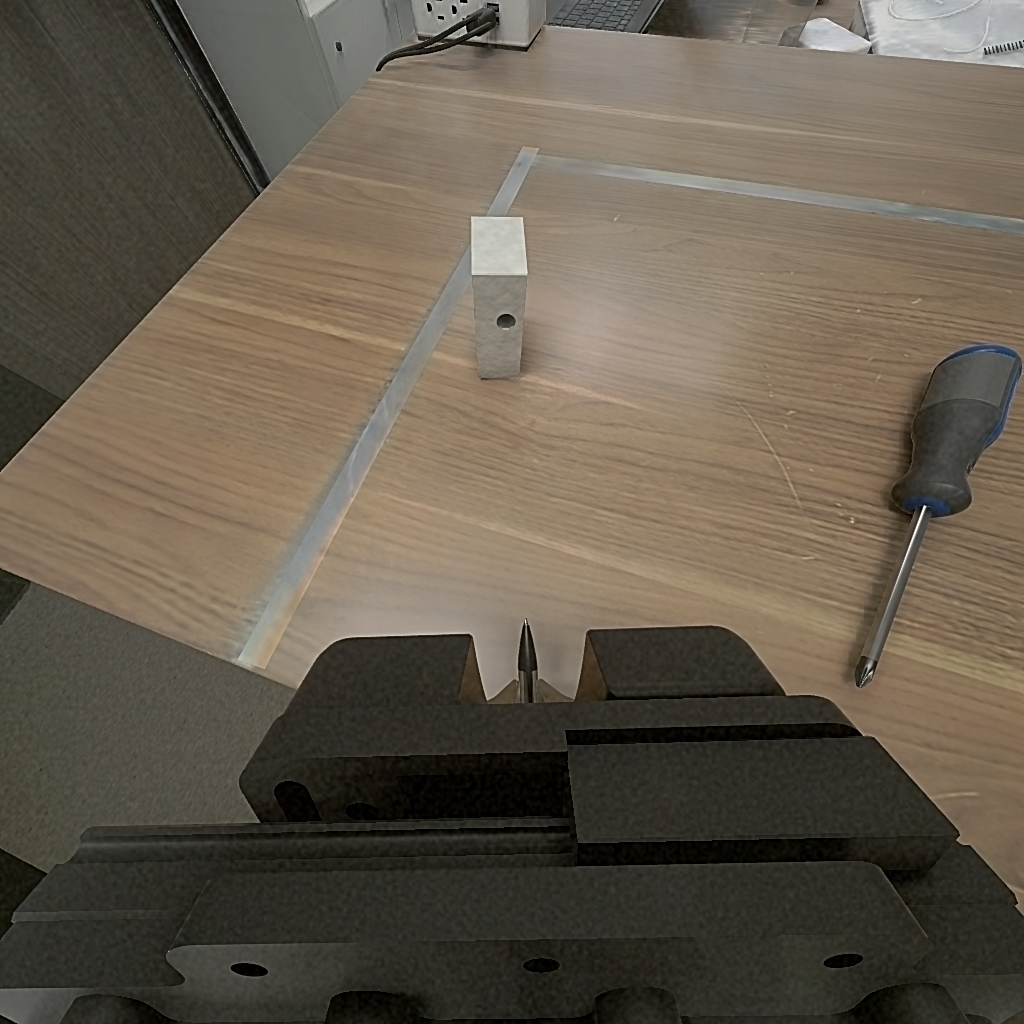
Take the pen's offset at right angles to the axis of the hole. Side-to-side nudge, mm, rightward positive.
-1.9 mm

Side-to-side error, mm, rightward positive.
1.9 mm

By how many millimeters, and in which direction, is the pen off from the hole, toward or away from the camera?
2.6 mm away from the camera

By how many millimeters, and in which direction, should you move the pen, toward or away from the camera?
2.6 mm toward the camera

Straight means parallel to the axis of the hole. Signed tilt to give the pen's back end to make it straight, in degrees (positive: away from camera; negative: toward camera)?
-16°
